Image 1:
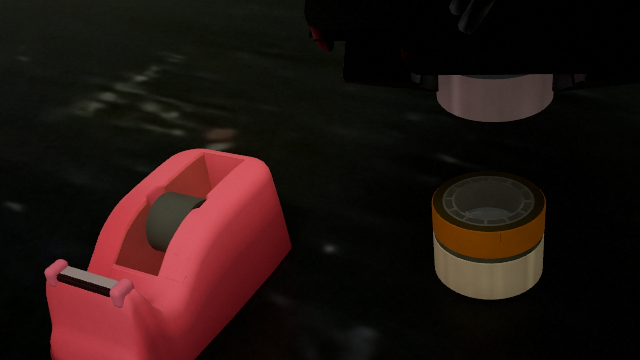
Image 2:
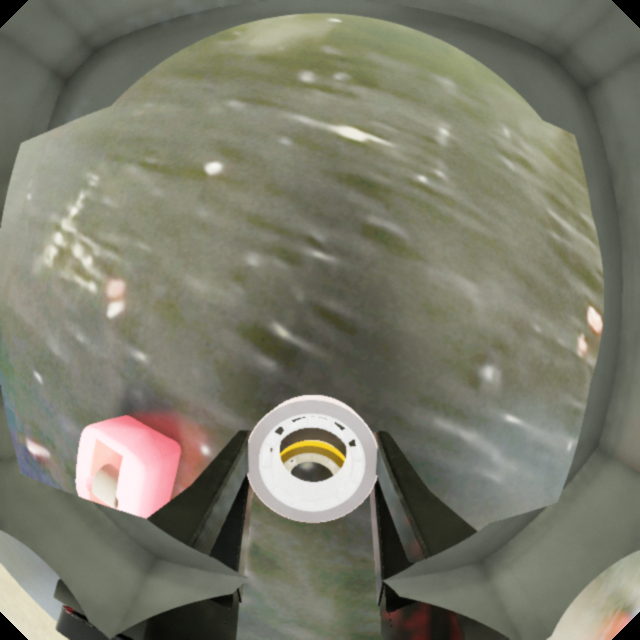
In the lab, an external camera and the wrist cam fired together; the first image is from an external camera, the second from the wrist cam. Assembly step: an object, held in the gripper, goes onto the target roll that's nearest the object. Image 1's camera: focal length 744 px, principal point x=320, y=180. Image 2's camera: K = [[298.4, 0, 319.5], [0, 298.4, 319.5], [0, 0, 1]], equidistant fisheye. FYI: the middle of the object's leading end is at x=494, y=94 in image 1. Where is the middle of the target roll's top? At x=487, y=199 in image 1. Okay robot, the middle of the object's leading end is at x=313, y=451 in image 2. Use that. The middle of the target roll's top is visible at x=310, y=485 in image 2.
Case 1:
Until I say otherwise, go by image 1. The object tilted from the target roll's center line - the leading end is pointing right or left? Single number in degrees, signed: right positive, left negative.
-1
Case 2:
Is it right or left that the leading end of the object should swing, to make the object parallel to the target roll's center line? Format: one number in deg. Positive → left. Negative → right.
-1
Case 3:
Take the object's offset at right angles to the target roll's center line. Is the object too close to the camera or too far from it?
Too far
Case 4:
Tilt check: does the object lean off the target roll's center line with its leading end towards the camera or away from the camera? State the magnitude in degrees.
away, 2 degrees
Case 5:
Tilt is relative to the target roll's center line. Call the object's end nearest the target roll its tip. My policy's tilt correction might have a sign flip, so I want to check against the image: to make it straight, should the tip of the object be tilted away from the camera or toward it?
The tip should be tilted toward the camera.
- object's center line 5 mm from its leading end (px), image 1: x=494, y=82
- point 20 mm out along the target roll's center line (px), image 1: x=487, y=154
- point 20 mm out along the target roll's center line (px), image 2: x=308, y=500
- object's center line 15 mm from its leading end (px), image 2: x=312, y=463
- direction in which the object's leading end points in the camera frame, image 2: [0.00, 0.18, 0.98]
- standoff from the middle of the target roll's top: 32.0 mm
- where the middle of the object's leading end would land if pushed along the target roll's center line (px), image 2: x=315, y=436
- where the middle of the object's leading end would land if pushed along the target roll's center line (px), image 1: x=493, y=165
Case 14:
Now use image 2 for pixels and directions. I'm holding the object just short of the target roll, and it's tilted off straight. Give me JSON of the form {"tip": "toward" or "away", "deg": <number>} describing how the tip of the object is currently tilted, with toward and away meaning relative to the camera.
{"tip": "toward", "deg": 2}
